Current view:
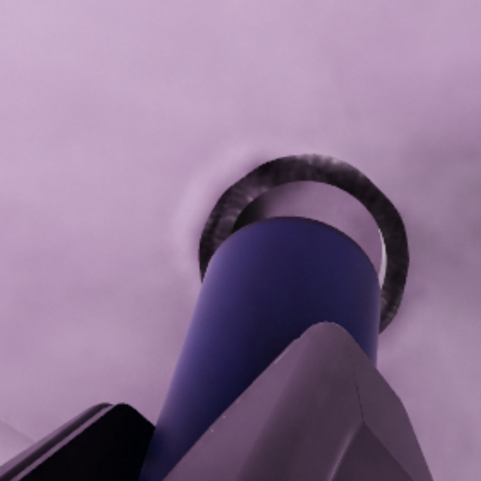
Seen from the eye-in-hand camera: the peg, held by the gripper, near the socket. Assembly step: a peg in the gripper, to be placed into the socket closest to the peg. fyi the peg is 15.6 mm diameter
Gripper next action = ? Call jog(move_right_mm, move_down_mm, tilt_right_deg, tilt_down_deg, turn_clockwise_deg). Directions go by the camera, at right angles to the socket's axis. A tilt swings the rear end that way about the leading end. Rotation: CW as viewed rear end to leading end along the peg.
jog(0.9, -0.2, 4, -21, 0)

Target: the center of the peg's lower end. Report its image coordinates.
(291, 294)

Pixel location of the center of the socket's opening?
(304, 263)

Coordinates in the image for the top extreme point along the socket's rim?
(306, 180)

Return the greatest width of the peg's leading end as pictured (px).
177 px

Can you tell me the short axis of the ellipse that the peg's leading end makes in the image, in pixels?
153 px

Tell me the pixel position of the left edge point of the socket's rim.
(222, 262)

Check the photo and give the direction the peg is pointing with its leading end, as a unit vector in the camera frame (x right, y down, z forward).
[0.16, -0.58, 0.80]

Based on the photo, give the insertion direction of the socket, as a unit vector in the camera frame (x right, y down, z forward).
[0.10, -0.26, 0.96]

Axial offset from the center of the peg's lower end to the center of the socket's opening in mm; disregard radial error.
Can't tell exactly when looking along the axis: about 11 to 24 mm. A side view would settle it.

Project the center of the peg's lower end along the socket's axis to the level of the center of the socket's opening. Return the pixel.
(295, 266)
